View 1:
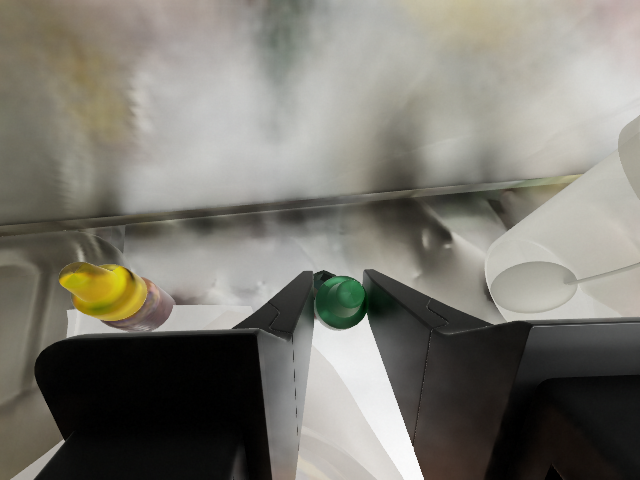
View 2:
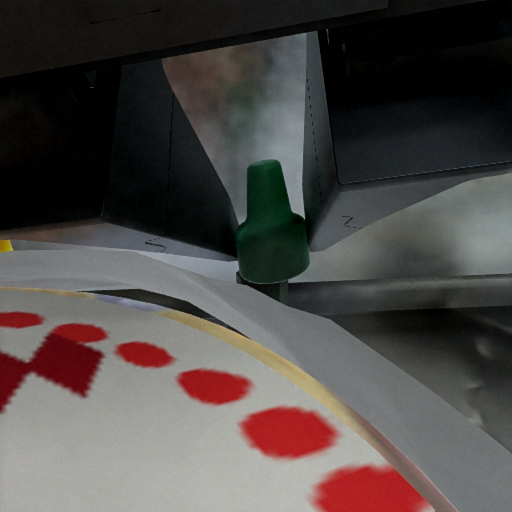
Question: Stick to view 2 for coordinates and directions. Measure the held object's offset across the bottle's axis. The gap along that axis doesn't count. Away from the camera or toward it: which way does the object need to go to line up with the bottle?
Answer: away

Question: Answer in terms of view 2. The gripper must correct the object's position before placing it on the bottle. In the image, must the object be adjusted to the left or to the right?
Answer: To the left

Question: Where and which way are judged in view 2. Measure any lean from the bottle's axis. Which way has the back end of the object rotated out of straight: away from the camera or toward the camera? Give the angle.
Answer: Toward the camera, 2°

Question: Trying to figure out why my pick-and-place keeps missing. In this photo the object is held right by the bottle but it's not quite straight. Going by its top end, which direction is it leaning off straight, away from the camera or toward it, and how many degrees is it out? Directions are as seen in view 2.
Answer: Toward the camera, 2°

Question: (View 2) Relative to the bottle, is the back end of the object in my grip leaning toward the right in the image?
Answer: No

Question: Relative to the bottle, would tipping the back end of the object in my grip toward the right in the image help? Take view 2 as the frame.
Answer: Yes

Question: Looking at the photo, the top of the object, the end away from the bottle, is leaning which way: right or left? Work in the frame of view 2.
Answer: left
